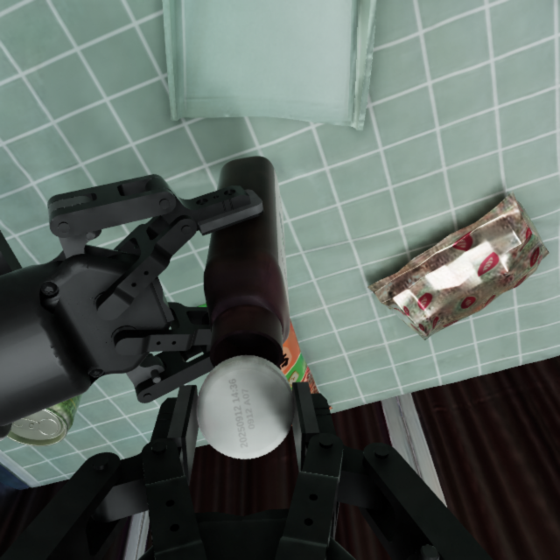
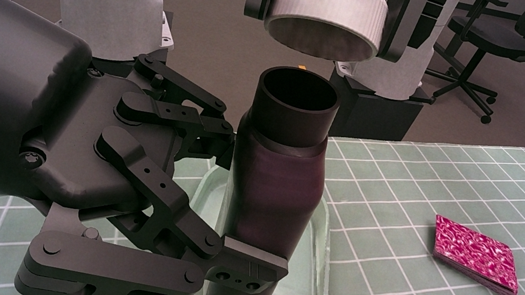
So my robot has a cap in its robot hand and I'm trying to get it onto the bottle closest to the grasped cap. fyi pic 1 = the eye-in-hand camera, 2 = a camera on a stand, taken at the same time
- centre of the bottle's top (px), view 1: [246, 356]
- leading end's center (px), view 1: [246, 401]
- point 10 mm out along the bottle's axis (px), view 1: [246, 372]
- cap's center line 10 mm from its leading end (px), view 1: [245, 407]
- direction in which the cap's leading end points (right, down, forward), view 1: [-0.05, 0.02, 1.00]
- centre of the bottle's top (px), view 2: [300, 87]
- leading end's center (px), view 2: [318, 42]
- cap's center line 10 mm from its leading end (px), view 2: [326, 15]
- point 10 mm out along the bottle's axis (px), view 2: [308, 66]
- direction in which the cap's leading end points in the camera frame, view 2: [-0.28, 0.96, 0.02]
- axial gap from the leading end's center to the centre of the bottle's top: 22 mm
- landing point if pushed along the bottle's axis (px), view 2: [300, 93]
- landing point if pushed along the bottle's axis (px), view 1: [246, 364]
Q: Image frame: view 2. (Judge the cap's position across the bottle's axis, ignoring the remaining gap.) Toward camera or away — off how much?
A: 5 mm toward the camera.
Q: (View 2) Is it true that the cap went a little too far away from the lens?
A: No
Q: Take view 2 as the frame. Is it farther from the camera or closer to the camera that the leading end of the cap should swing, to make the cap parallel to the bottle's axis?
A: farther
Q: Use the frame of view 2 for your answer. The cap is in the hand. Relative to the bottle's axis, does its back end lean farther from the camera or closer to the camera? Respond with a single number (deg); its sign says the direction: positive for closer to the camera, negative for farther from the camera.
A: -38
